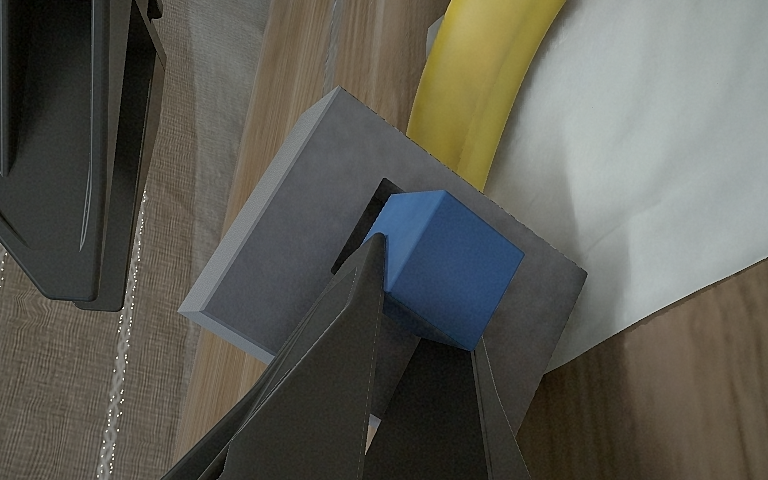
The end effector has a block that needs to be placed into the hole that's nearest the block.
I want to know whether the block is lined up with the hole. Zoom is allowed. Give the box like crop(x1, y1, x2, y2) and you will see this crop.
crop(180, 70, 500, 390)
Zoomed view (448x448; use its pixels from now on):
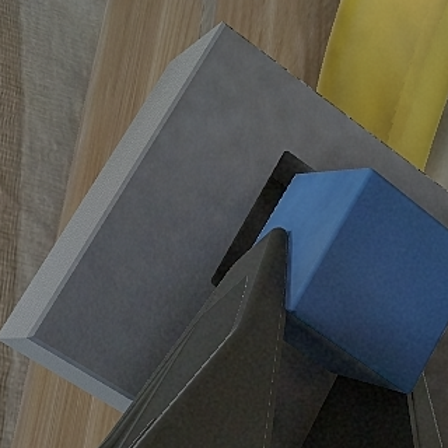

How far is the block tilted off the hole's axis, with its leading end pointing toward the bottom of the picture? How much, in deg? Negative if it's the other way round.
-6

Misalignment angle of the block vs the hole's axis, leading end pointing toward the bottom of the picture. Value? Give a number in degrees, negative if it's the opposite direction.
-6

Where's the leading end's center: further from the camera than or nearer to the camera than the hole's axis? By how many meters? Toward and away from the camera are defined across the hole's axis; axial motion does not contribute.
nearer, 0.001 m

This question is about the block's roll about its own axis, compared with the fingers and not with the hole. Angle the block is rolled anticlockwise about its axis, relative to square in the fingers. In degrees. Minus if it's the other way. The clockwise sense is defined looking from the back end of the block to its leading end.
-1

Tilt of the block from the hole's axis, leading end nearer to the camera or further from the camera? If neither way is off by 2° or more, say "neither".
neither

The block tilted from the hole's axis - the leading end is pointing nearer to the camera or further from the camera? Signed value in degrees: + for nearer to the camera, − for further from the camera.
+1
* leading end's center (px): (313, 274)
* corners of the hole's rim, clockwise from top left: (285, 149), (403, 234), (335, 365), (209, 282)
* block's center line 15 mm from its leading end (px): (356, 278)
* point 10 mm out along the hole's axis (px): (336, 253)
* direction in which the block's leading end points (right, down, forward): [-0.44, -0.02, 0.90]
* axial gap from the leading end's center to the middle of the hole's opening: 0.002 m
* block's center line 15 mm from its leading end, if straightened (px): (354, 268)
